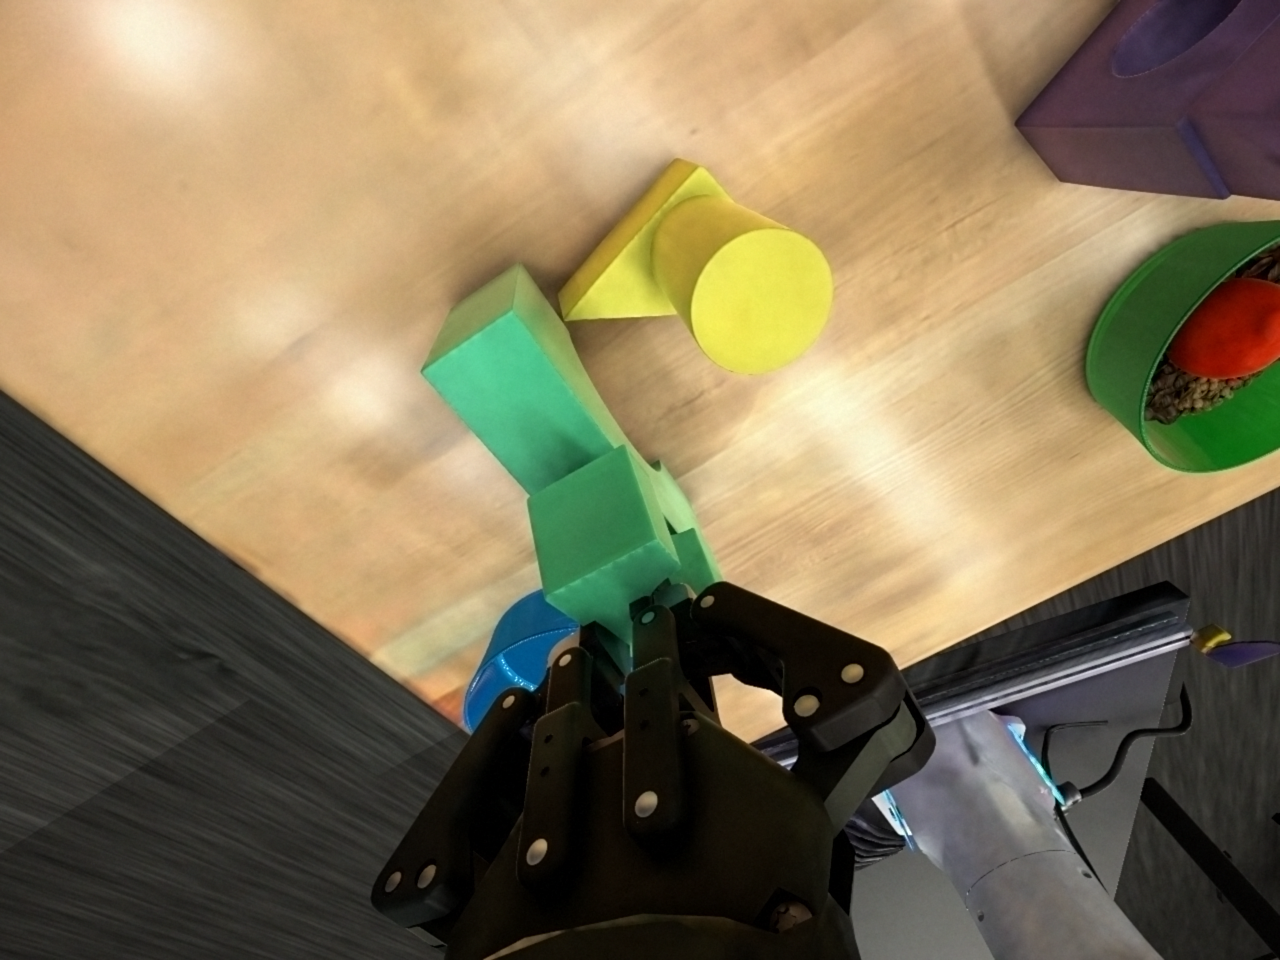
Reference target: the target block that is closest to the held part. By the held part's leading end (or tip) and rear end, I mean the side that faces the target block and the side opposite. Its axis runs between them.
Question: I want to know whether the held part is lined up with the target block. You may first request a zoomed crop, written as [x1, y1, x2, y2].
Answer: [190, 140, 750, 700]
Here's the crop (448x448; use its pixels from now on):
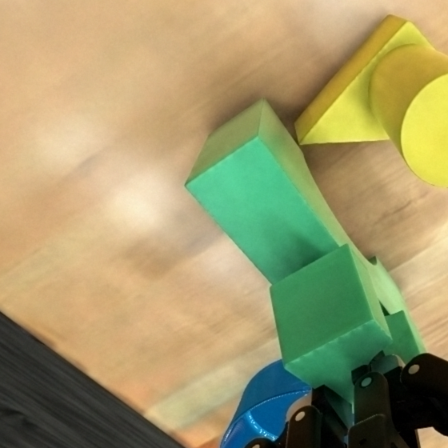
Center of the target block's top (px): (325, 291)
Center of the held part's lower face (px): (349, 308)
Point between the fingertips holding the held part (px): (349, 352)
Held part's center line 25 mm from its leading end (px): (363, 354)
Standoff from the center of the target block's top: 13.5 mm
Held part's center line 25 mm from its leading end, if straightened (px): (356, 344)
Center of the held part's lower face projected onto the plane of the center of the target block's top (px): (346, 292)
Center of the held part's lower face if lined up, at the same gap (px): (327, 307)

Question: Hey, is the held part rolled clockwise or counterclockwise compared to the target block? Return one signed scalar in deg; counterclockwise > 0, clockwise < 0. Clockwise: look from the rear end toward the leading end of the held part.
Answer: -0.8

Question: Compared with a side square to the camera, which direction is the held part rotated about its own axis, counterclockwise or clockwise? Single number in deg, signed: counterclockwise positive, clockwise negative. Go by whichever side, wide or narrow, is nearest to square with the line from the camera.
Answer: 18.1

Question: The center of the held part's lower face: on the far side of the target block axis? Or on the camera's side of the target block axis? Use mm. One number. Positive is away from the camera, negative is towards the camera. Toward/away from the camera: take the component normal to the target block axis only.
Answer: 2.5

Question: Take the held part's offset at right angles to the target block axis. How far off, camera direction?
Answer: 2.5 mm too far from the camera.

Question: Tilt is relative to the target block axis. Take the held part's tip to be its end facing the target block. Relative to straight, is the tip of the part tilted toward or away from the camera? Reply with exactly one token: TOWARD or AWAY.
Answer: TOWARD

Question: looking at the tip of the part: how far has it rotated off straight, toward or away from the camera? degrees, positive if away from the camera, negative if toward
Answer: -17.0°
